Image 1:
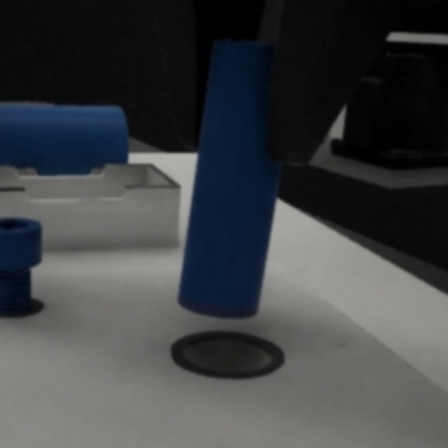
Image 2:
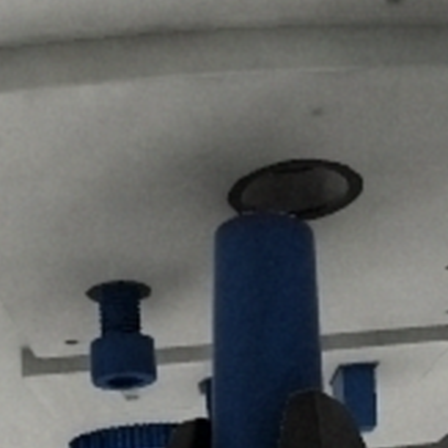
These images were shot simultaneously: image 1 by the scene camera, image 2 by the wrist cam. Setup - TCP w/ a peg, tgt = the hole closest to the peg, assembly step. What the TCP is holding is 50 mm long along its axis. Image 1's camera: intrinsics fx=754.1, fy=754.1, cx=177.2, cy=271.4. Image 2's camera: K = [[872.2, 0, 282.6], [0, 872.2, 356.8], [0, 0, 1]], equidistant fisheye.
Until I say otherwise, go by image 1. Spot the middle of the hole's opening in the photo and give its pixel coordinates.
[227, 353]
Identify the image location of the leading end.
[217, 308]
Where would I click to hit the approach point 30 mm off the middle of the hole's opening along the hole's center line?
[237, 200]
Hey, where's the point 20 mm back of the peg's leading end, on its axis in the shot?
[232, 207]
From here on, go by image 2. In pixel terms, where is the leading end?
[263, 236]
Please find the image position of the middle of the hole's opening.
[295, 193]
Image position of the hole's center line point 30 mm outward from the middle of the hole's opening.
[318, 372]
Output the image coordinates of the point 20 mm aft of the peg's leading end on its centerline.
[265, 352]
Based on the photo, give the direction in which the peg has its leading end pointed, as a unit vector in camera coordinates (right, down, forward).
[-0.02, -0.92, 0.40]
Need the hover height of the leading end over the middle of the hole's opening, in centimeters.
0.71 cm
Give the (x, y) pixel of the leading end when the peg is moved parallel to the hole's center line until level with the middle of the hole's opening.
[259, 196]
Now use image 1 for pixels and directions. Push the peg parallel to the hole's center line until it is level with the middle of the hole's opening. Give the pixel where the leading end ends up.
[215, 341]
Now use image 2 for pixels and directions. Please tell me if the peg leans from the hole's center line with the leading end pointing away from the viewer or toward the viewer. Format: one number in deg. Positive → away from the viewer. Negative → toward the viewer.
7.7
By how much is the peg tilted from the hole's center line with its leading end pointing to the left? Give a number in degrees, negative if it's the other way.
-4.7
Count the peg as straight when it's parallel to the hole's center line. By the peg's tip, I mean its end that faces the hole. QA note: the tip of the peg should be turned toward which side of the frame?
Left
